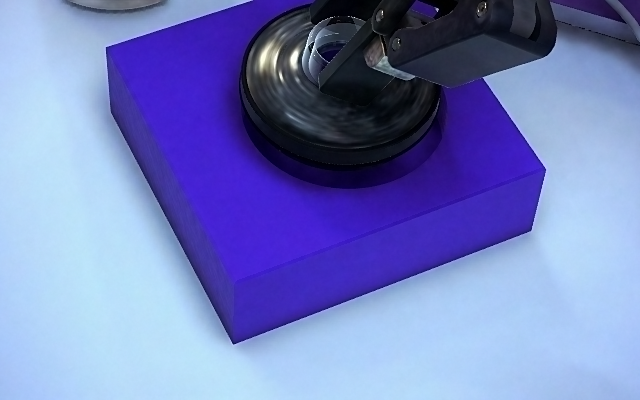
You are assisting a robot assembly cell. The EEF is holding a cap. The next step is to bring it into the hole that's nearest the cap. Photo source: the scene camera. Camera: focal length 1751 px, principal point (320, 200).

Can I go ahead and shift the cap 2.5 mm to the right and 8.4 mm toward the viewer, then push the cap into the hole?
No. That move goes the wrong way. Move the cap 2.5 mm to the right and 8.4 mm away from the viewer. Then push it straight in.
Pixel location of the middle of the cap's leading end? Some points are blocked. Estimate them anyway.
(338, 100)
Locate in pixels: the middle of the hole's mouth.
(344, 106)
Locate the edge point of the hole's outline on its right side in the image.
(447, 115)
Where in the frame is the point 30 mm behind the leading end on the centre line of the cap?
(344, 48)
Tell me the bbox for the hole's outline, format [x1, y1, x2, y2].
[241, 29, 447, 188]
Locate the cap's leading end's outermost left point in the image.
(249, 91)
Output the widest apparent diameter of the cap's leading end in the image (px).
179 px
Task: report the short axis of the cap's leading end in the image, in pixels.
136 px
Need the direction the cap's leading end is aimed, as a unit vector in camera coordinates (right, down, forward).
[-0.07, 0.60, 0.80]
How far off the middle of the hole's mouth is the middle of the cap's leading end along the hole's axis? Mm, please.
13.2 mm
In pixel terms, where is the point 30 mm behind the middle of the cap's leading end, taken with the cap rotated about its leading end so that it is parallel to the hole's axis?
(342, 48)
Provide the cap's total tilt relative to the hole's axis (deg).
1°
